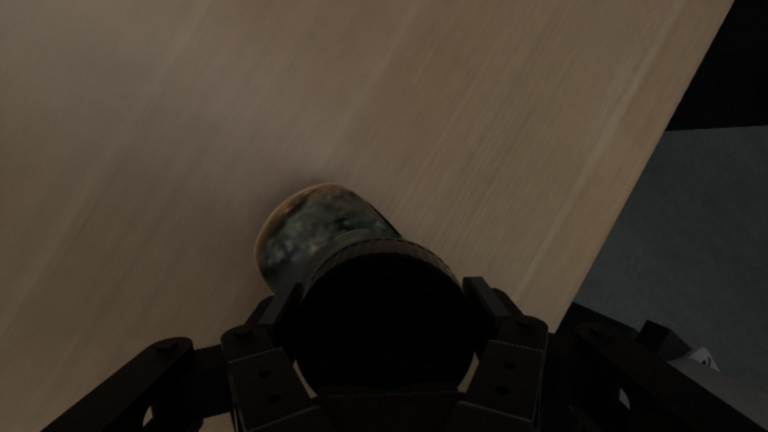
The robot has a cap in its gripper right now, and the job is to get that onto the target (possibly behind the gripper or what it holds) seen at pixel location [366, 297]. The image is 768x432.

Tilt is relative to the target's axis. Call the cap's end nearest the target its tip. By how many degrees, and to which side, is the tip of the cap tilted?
19.8° to the right

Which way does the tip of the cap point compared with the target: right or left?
Right

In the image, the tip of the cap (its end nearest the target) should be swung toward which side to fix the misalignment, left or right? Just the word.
left
